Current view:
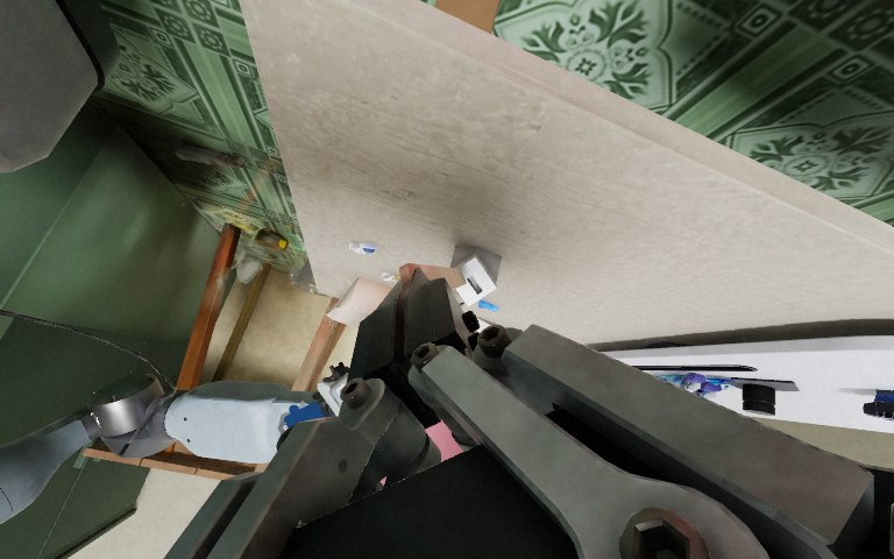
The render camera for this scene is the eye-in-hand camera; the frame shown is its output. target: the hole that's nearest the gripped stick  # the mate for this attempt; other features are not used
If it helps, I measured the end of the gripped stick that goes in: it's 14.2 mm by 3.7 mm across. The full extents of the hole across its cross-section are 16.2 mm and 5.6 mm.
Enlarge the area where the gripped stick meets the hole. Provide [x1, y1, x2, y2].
[410, 220, 530, 340]
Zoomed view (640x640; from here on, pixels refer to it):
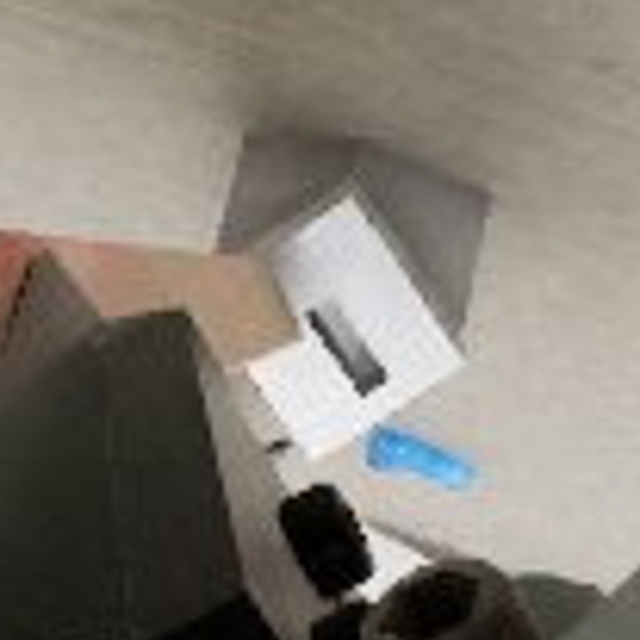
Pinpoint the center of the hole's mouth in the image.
(347, 347)
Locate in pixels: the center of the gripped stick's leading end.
(277, 303)
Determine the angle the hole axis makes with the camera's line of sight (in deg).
12°
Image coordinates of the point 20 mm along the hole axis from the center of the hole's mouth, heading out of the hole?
(344, 375)
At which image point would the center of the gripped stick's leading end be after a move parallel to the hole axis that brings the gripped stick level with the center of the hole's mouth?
(277, 300)
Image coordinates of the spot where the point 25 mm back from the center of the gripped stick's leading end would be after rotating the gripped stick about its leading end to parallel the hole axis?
(267, 335)
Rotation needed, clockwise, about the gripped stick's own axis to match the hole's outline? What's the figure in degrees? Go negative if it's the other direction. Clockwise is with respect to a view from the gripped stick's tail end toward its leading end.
-7
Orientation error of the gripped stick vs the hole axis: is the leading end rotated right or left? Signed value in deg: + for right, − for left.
2
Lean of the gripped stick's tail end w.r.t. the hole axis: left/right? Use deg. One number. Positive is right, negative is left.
-2
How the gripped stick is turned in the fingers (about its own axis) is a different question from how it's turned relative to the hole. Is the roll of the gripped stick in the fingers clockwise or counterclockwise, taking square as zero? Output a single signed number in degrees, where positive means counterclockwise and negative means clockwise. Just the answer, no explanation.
-2
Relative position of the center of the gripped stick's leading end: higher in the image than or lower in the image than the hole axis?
Higher
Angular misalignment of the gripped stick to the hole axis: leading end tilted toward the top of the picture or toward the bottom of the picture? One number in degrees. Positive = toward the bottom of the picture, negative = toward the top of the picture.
10
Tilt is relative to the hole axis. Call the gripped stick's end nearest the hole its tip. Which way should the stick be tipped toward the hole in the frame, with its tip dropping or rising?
rising
